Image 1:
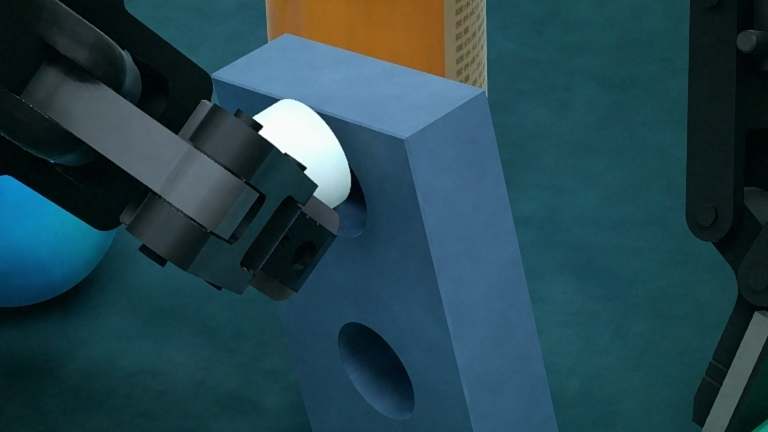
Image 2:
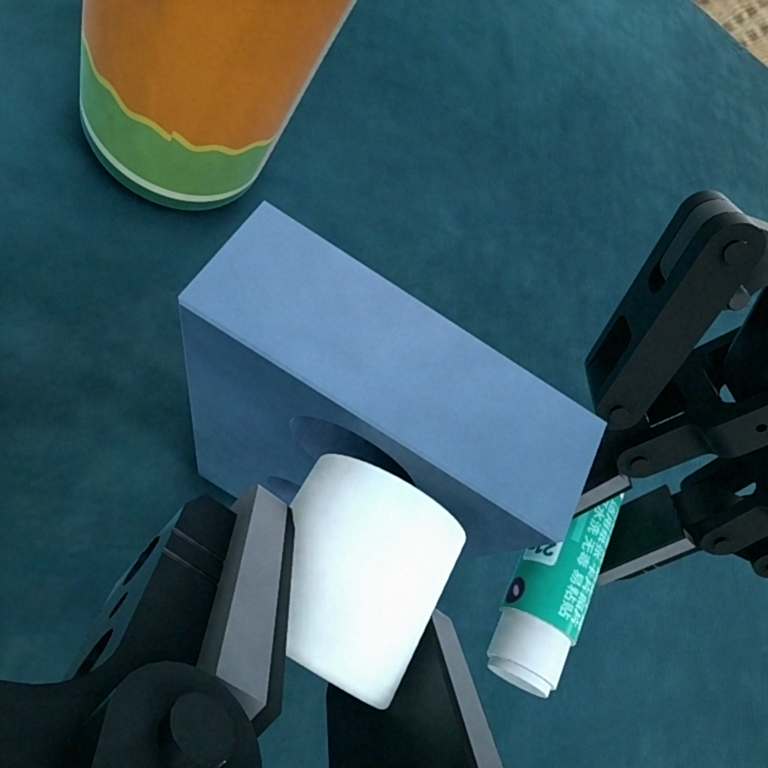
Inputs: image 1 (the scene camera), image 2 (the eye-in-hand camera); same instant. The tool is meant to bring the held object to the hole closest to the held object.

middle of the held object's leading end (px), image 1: [310, 151]
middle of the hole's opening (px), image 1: [327, 185]
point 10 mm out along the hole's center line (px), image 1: [292, 206]
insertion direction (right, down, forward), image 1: [0.73, -0.46, 0.50]
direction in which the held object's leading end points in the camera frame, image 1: [0.72, -0.49, 0.49]
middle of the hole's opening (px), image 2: [351, 460]
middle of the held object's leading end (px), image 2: [390, 500]
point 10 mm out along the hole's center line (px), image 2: [322, 509]
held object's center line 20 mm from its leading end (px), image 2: [322, 626]
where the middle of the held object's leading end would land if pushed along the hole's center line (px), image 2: [409, 464]
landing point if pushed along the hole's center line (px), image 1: [333, 137]
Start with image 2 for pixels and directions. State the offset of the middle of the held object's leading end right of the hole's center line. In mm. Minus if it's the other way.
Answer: 8.7
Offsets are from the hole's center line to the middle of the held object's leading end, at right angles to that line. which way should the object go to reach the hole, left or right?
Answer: left
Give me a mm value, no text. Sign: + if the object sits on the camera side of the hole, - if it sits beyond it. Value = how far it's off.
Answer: 12.7
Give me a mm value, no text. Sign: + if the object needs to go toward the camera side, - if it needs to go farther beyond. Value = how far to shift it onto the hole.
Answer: -12.7
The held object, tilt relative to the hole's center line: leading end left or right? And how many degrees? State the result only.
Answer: 0°
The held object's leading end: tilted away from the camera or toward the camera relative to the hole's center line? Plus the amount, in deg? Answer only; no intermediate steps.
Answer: toward, 2°
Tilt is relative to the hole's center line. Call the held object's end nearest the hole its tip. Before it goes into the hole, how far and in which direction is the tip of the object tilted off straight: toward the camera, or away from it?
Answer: 2° toward the camera
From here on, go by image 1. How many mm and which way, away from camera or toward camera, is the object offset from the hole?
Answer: 13.1 mm toward the camera.
